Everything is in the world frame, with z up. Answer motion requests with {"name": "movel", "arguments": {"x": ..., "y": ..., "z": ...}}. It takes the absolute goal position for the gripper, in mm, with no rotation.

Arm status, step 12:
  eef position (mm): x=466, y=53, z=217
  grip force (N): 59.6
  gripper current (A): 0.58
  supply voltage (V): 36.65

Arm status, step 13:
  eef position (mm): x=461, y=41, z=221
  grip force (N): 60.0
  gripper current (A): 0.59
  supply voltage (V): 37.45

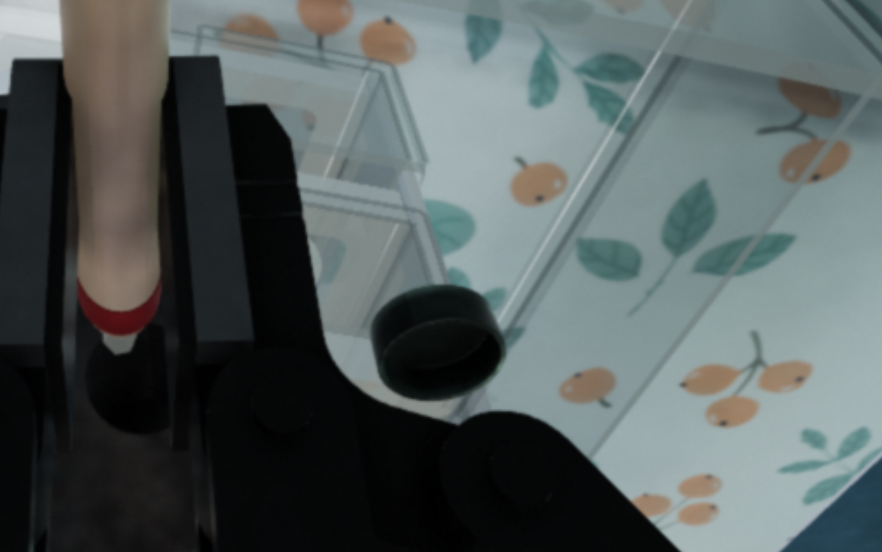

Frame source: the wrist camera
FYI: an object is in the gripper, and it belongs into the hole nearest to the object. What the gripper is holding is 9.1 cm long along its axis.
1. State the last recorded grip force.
60.0 N
